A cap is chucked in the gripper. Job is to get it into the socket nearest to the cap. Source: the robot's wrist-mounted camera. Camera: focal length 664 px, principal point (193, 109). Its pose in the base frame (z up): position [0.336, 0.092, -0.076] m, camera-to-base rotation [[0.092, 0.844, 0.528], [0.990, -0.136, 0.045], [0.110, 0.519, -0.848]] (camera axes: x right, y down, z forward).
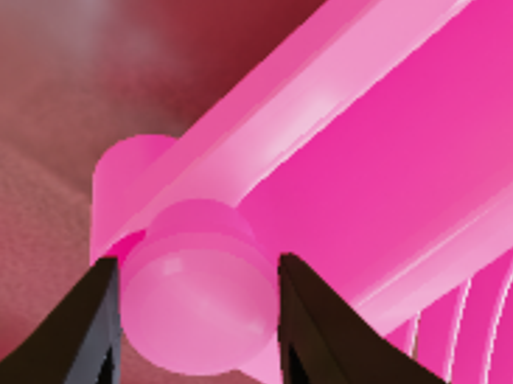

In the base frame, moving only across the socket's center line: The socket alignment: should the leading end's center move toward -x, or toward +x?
+x

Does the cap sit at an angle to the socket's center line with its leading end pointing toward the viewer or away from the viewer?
Away

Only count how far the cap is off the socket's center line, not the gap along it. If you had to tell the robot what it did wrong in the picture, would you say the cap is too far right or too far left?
I'd say it's too far right.

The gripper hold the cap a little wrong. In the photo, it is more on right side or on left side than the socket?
Right side

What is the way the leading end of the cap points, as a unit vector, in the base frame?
[0.15, 0.10, -0.98]

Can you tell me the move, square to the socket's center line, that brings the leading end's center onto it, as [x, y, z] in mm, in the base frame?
[10.2, -9.4, 0.0]

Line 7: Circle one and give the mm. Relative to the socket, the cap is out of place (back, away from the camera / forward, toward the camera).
Forward, toward the camera, 10.3 mm

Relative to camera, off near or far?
Near

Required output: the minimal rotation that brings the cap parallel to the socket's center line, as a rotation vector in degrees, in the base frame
[-6, 9, 0]

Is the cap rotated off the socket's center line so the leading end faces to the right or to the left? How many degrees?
Right, 6.1 degrees

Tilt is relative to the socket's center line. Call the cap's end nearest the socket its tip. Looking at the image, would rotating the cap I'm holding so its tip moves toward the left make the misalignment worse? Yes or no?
No

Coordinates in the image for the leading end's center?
(199, 246)

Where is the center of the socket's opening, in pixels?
(156, 270)

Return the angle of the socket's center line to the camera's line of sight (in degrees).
45.0 degrees

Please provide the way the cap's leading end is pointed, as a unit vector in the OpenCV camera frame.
[0.01, -0.39, 0.92]

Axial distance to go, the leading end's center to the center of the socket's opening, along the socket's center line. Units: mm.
5.6 mm

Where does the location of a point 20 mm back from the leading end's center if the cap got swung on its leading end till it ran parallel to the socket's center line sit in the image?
(213, 327)

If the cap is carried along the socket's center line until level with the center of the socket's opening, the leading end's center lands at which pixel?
(196, 227)
